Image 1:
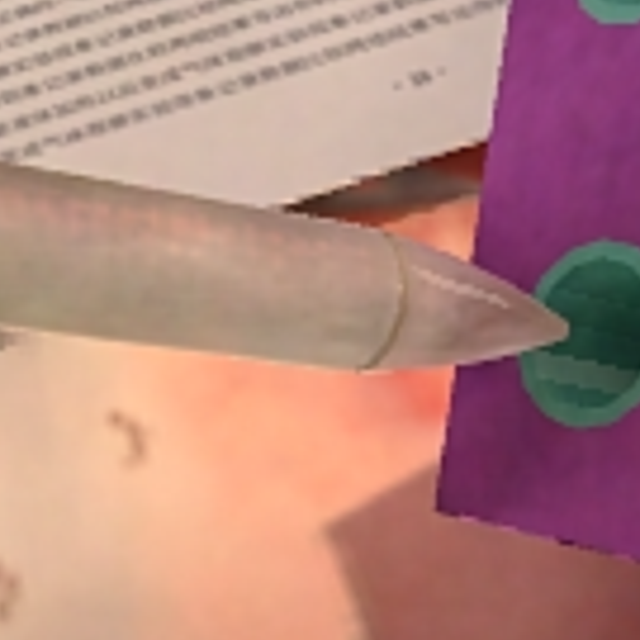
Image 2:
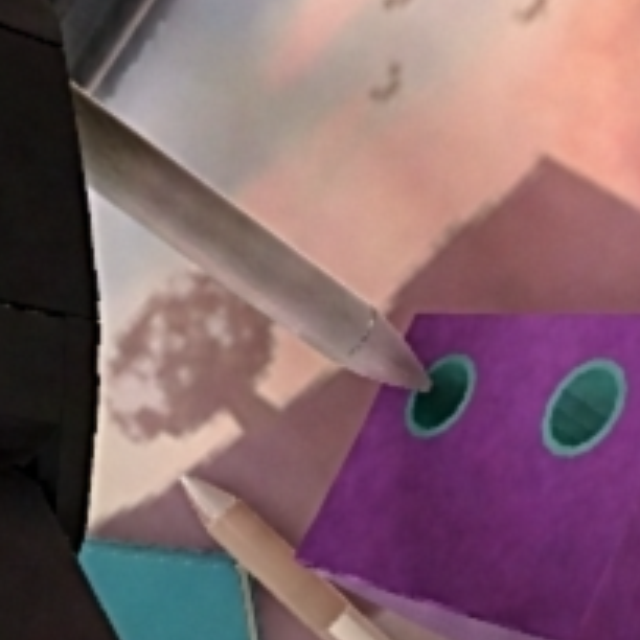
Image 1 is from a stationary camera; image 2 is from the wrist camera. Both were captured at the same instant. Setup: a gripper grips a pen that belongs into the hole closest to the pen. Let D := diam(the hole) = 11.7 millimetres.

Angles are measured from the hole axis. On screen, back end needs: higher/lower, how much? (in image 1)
Higher, 3°

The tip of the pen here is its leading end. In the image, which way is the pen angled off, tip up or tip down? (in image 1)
Tip up

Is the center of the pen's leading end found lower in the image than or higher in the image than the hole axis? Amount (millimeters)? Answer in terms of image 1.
0 mm

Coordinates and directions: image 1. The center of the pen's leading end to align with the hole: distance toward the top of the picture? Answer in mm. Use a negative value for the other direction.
0

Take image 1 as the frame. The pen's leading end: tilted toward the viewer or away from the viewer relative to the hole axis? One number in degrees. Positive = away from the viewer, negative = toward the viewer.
-2

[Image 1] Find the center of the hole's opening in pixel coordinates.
(590, 333)

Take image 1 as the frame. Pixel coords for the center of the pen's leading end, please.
(562, 330)

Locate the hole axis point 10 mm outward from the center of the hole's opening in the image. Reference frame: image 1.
(487, 310)

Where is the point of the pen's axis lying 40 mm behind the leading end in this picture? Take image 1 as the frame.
(55, 253)

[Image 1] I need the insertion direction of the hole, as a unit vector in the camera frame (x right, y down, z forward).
[0.91, 0.16, 0.38]

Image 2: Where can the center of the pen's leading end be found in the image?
(428, 387)

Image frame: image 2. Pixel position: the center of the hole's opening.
(440, 395)

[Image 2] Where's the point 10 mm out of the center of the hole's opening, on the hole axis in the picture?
(397, 367)

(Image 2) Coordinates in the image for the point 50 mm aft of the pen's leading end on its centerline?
(188, 216)

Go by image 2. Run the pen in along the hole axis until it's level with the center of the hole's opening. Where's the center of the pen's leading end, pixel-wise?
(439, 394)

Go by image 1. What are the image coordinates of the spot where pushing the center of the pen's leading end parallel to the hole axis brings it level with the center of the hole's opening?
(588, 336)
